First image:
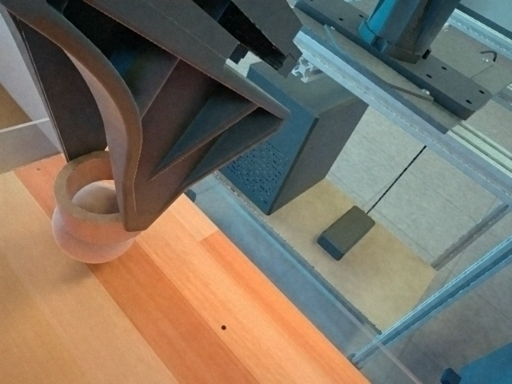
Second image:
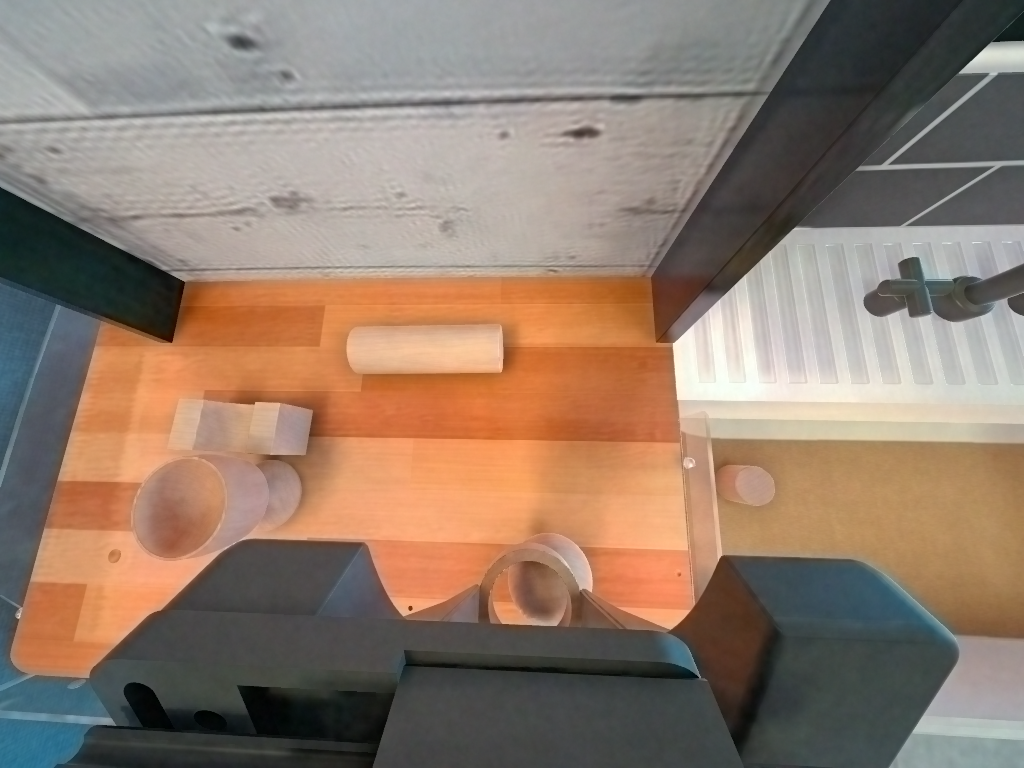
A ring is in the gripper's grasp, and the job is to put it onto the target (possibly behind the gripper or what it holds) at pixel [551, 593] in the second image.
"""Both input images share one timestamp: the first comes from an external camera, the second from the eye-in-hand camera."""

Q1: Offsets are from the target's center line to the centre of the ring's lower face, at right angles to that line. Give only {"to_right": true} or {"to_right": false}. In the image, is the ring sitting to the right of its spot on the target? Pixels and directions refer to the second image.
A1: {"to_right": false}
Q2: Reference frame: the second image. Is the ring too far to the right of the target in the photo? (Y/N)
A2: N
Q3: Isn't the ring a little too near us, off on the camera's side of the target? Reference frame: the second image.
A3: Yes
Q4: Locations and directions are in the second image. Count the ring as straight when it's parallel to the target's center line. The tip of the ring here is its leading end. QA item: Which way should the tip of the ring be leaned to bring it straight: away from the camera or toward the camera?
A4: The tip should be leaned 4° toward the camera.
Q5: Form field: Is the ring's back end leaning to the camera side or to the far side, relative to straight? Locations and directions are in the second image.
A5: The back end leans 4° to the camera side.
